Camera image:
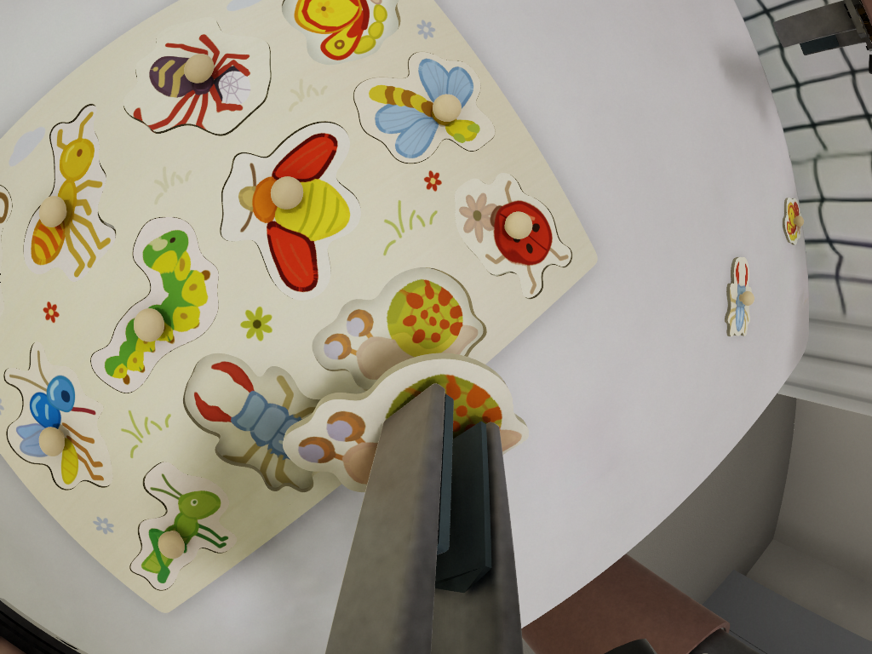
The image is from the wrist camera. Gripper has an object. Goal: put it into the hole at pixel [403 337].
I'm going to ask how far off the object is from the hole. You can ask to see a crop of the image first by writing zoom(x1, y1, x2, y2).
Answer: zoom(130, 144, 640, 654)
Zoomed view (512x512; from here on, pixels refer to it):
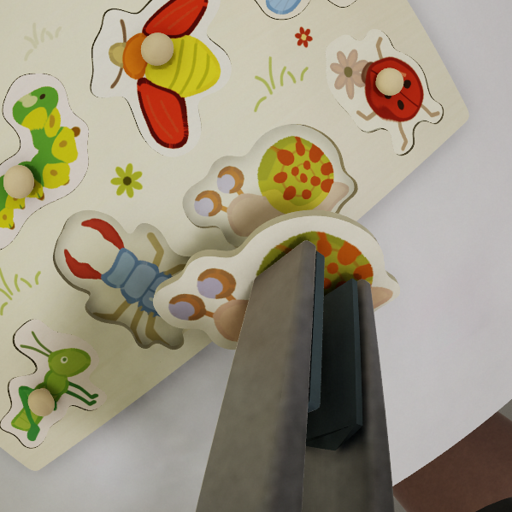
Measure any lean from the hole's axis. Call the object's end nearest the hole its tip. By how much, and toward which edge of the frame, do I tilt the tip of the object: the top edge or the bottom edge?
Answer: 17.7° toward the bottom edge
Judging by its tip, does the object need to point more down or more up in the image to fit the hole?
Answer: down
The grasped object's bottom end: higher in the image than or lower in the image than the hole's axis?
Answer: Lower
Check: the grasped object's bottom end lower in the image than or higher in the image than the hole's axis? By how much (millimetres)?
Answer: Lower, 23.3 mm
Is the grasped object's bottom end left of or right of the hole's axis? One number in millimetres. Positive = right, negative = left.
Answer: -14.1
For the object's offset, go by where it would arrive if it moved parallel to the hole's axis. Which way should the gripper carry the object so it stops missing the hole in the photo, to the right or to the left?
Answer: It should carry it to the right.
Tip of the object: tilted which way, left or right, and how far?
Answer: 12.7° to the right
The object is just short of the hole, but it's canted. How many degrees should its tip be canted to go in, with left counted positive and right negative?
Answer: +12.7°
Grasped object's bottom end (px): (276, 293)
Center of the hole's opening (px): (274, 194)
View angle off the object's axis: 39.8°
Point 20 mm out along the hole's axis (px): (290, 201)
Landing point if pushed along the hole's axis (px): (242, 251)
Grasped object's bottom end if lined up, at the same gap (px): (319, 215)
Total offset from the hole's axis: 27.2 mm
